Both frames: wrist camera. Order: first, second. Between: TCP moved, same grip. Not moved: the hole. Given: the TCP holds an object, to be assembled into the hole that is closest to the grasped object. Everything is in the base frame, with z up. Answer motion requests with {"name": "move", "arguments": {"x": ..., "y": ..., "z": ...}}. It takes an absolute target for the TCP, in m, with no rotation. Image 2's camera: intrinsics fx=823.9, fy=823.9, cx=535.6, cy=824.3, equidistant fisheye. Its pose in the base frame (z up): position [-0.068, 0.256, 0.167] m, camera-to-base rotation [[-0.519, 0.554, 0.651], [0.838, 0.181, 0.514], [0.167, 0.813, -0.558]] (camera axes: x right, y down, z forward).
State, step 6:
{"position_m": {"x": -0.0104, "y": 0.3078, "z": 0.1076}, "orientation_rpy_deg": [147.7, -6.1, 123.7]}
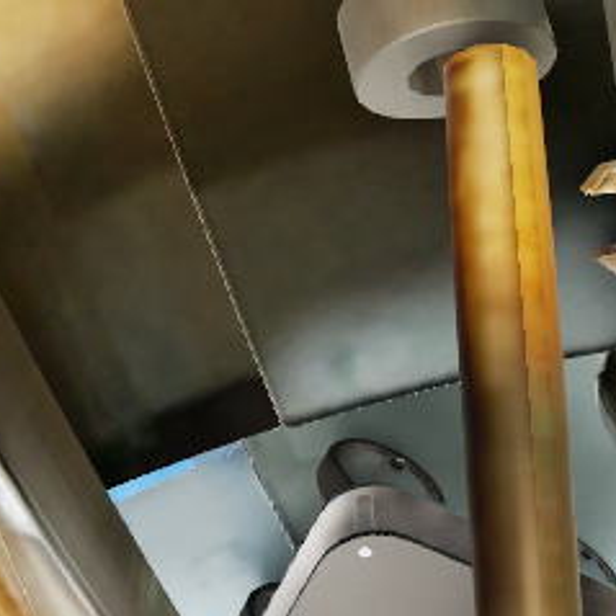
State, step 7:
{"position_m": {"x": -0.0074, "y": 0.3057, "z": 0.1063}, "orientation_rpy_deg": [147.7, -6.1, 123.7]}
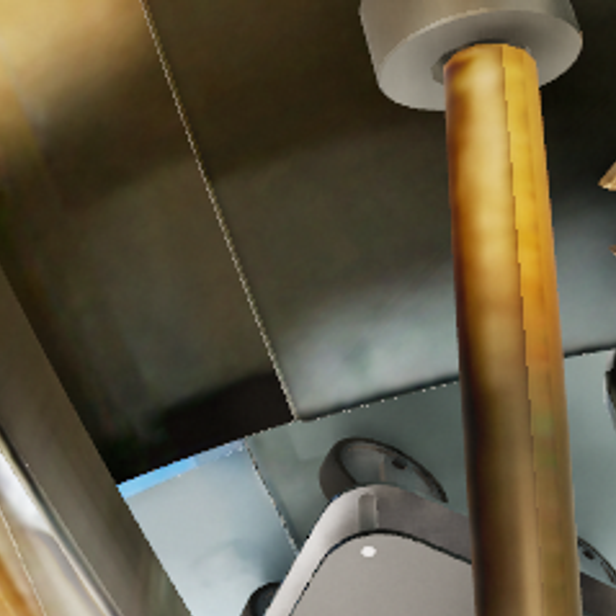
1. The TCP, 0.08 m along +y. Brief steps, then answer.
Now at {"x": -0.0074, "y": 0.3057, "z": 0.1063}
Move by {"x": 0.0000, "y": 0.0800, "z": 0.0000}
x: -0.0074 + 0.0000 = -0.0074
y: 0.3057 + 0.0800 = 0.3857
z: 0.1063 + 0.0000 = 0.1063
Answer: {"name": "move", "arguments": {"x": -0.0074, "y": 0.3857, "z": 0.1063}}
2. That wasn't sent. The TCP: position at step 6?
{"x": -0.0104, "y": 0.3078, "z": 0.1076}
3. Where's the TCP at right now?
{"x": -0.0074, "y": 0.3057, "z": 0.1063}
